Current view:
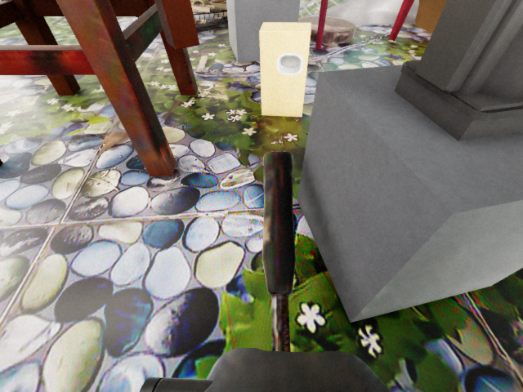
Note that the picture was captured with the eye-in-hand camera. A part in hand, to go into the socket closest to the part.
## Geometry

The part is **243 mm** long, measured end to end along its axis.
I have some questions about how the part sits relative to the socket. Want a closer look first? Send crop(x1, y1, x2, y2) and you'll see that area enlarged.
crop(120, 0, 420, 300)
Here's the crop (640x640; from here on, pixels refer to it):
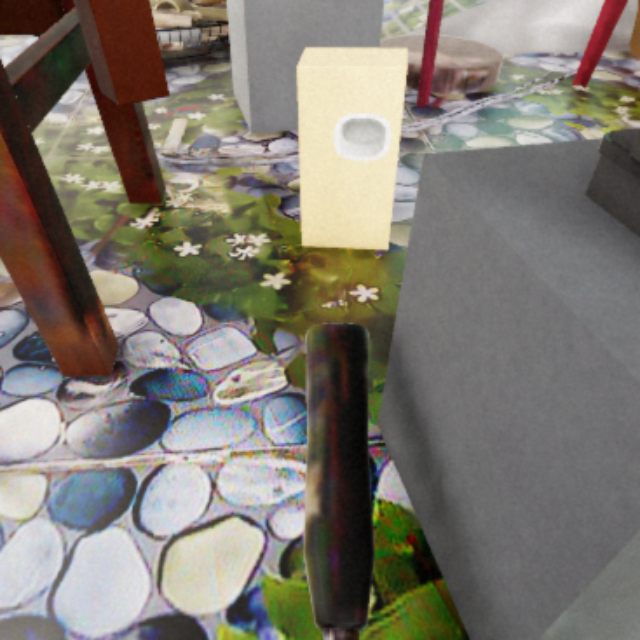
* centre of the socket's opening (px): [362, 137]
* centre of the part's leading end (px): [337, 335]
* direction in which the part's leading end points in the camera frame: [0.03, -0.87, 0.49]
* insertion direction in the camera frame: [0.13, -0.73, 0.67]
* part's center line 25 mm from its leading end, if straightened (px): [332, 371]
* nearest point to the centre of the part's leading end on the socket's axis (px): [337, 309]
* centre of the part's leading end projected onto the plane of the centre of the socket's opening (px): [361, 159]
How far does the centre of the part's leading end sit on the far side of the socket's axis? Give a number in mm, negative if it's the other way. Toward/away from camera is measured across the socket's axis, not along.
14.3
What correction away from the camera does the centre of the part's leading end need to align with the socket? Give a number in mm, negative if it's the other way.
-14.3
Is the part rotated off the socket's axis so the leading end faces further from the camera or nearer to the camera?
nearer
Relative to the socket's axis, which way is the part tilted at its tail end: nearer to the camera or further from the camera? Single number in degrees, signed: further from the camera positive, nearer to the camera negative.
13
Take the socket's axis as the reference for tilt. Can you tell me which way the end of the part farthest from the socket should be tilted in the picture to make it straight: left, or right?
Left
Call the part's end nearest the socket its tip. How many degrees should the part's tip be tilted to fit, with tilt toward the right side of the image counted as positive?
6°
